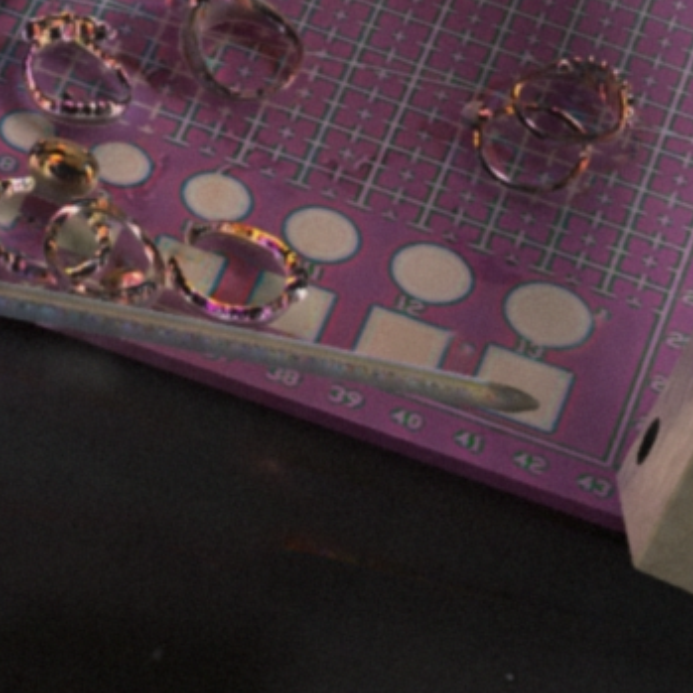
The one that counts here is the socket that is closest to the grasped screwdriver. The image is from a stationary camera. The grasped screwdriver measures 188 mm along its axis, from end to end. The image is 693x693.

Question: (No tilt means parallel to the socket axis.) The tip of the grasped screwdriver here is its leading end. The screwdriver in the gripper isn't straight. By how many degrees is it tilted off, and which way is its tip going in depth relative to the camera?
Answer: 15°, tip toward the camera
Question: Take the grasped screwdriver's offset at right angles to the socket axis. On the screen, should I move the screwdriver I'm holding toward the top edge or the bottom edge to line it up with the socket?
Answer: top
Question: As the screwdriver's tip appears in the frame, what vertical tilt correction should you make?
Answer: Tip tilted down
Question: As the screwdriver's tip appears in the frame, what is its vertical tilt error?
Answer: Tip tilted up
